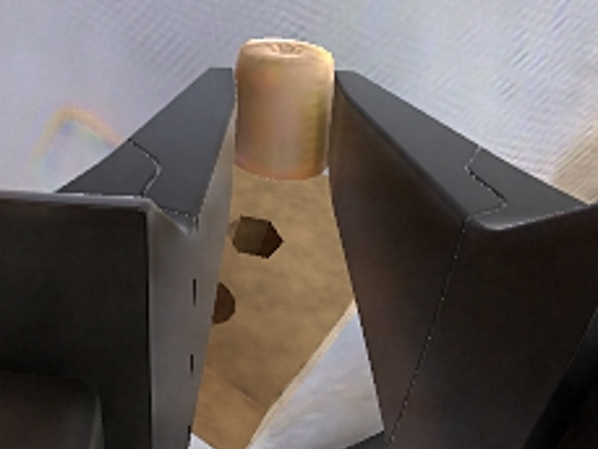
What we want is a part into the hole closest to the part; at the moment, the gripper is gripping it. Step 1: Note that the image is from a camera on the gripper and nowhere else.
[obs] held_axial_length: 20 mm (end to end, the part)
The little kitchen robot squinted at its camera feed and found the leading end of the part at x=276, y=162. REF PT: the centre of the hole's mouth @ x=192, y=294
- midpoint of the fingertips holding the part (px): x=277, y=100
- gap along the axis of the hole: 35.1 mm
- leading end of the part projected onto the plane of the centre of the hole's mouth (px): x=229, y=295
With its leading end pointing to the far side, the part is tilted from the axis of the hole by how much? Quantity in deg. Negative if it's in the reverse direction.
-7
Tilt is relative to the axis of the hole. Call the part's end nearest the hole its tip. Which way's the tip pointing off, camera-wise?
Toward the camera.
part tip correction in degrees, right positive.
-12
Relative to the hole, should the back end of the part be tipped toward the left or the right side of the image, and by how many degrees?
Toward the right side, 12 degrees
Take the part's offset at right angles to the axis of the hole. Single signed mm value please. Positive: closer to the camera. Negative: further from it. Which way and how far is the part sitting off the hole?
-2.8
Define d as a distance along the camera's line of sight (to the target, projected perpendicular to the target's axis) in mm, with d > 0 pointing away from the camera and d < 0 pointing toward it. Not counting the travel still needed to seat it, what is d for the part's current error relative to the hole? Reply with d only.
2.8
